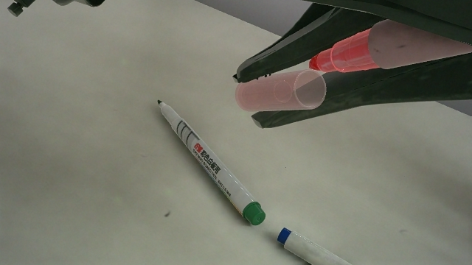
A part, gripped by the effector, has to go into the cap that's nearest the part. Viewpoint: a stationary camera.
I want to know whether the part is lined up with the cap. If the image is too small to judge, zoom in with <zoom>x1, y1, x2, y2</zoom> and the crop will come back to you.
<zoom>220, 0, 390, 170</zoom>
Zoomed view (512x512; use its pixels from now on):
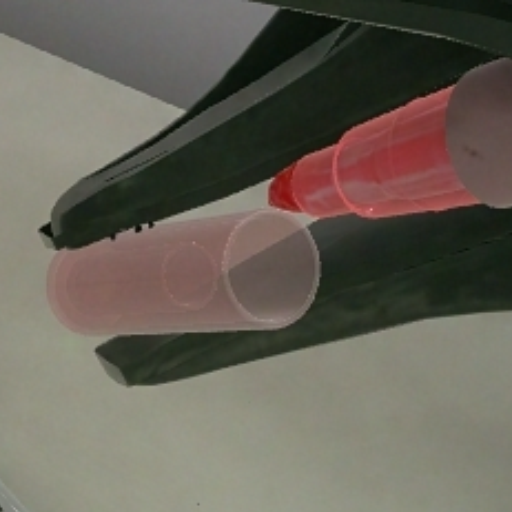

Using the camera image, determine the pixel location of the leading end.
(271, 195)

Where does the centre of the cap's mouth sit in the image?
(271, 268)

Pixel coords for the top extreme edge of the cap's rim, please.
(265, 215)

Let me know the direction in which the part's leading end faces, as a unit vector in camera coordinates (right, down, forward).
[-0.50, 0.04, 0.87]

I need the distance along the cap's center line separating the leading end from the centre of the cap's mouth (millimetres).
4.9 mm

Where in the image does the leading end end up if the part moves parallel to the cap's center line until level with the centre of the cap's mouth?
(242, 201)

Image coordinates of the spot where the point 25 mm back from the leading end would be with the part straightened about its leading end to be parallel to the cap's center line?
(461, 160)

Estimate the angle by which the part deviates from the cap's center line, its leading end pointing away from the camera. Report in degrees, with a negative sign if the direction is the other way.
-5

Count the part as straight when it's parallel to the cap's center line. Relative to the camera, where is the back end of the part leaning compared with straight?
Away from the camera

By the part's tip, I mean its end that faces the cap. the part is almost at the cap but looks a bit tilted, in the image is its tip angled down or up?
its tip is angled down.

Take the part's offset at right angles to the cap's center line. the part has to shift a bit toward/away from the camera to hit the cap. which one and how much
away, 2.7 mm

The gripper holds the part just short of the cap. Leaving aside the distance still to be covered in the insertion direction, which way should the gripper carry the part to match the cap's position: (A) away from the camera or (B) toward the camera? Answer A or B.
A
